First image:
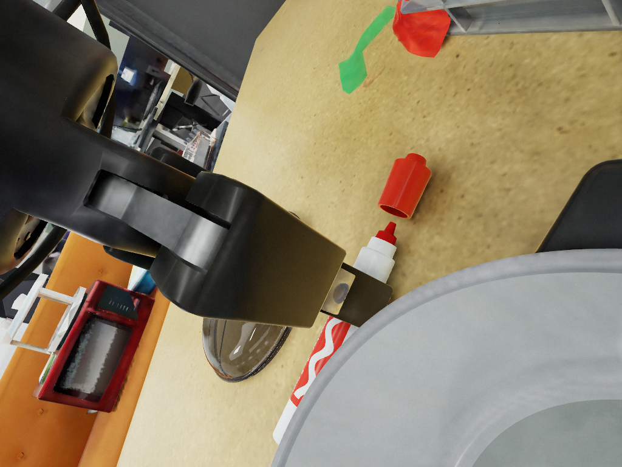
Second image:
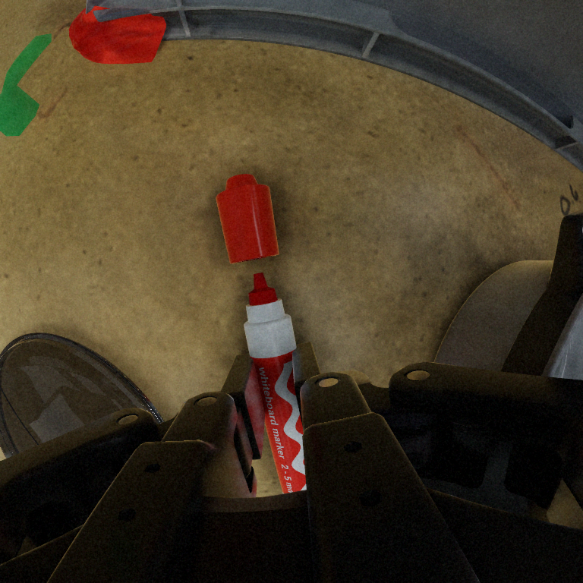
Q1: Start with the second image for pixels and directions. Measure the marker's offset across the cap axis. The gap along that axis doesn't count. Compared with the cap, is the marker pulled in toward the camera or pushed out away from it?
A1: Pushed out
